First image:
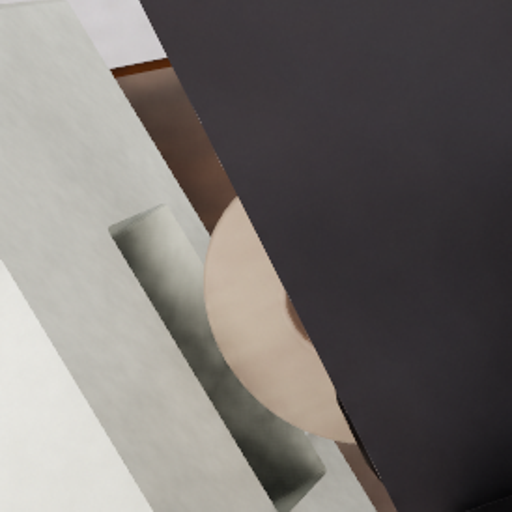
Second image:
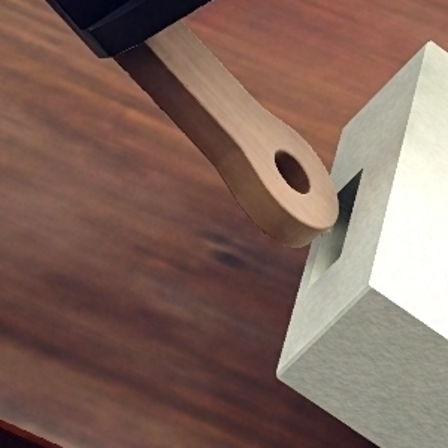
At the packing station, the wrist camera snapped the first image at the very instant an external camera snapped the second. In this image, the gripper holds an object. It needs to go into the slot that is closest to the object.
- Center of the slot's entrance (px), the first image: [221, 354]
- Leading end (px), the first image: [242, 338]
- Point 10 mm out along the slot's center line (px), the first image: [315, 296]
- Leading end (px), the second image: [324, 228]
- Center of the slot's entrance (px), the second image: [336, 227]
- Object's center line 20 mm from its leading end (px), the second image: [252, 151]
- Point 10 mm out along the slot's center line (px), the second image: [293, 197]
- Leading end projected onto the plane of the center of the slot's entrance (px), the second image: [330, 233]
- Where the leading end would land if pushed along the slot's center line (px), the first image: [228, 346]

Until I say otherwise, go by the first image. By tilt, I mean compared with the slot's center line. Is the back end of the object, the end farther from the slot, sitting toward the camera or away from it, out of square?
Toward the camera

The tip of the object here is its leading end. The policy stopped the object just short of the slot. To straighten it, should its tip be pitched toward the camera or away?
Its tip should be pitched toward the camera.

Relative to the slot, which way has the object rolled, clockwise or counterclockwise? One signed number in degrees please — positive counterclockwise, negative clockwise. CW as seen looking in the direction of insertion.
+5

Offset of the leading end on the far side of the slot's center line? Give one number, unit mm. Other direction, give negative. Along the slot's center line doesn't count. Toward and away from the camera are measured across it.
+2

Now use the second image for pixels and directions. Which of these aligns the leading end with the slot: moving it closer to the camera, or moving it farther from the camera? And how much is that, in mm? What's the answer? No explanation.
1 mm closer
